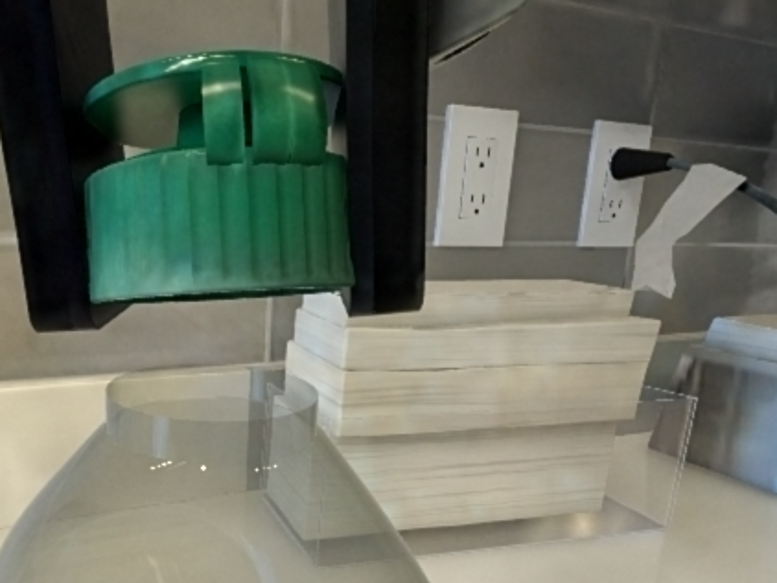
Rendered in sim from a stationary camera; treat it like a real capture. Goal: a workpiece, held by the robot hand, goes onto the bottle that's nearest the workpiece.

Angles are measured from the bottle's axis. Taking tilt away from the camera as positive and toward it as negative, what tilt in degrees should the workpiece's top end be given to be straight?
-9°
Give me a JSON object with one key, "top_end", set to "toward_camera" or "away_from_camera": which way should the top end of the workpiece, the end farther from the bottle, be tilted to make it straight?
{"top_end": "toward_camera"}
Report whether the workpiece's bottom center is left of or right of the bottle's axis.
Right
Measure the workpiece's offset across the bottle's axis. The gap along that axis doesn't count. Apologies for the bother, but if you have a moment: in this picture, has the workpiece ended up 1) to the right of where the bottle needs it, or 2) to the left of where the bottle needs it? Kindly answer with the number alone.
1
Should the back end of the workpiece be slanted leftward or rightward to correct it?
It should be slanted rightward.
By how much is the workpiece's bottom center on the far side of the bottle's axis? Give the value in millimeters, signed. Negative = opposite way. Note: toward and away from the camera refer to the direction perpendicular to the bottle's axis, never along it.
+1.5
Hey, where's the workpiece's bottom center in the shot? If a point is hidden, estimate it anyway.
(228,296)
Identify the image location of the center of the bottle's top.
(211,425)
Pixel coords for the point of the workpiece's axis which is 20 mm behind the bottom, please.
(217,109)
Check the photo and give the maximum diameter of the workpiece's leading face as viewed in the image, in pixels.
278 px
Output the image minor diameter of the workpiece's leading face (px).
9 px
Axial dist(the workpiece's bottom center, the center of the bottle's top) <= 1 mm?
No
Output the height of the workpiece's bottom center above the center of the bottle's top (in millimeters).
14.3 mm
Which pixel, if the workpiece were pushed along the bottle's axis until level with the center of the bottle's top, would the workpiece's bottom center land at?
(224,421)
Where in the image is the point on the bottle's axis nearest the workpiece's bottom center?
(215,297)
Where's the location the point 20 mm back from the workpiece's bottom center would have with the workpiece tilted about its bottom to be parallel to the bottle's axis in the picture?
(234,101)
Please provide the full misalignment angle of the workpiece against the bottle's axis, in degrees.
11°
